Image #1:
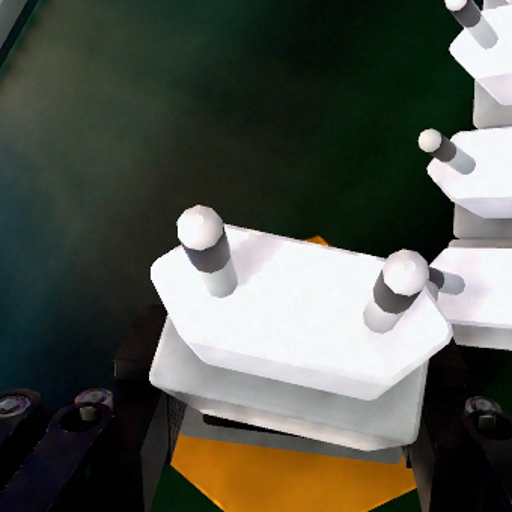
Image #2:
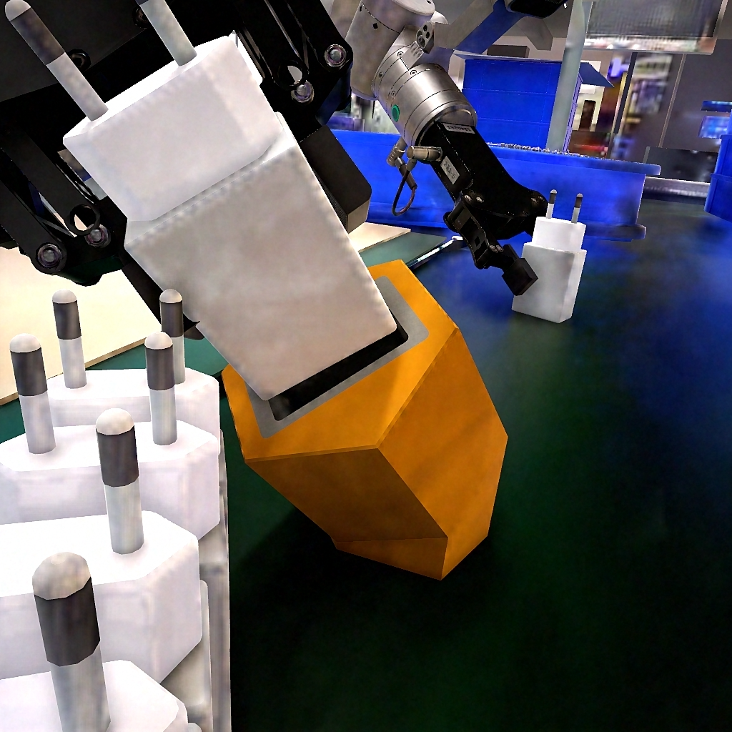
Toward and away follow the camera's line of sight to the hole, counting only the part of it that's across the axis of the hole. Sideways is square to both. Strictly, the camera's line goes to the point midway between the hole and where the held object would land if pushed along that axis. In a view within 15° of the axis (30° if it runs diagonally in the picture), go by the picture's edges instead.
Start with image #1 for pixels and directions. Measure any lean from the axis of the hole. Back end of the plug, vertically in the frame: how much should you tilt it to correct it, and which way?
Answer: 2°, up

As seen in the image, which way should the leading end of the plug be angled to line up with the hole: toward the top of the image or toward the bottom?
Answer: bottom

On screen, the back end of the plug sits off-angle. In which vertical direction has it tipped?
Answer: Down

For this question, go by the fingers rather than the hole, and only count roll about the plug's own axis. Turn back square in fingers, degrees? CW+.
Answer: -11°

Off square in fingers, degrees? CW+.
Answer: +11°

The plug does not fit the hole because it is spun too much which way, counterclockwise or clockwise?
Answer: clockwise

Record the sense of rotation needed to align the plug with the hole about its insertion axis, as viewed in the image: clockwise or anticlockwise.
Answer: anticlockwise
